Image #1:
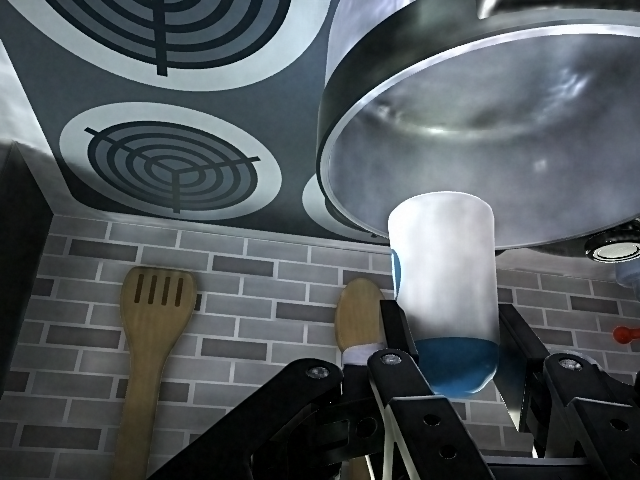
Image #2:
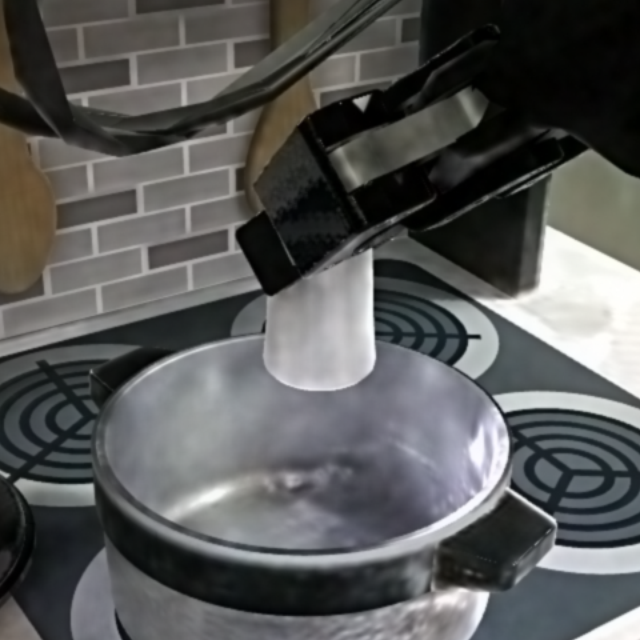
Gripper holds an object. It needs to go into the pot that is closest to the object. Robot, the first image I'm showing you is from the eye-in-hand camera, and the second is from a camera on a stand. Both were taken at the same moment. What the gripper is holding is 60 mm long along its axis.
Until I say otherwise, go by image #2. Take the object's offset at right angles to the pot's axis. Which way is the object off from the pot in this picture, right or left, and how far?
Right, 4.2 mm

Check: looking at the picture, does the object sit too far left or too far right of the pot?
Too far right

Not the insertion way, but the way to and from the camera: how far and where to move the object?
23.6 mm closer to the camera

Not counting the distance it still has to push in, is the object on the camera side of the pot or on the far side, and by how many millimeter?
On the far side, 23.6 mm.

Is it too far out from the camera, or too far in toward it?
Too far out from the camera, 23.6 mm.
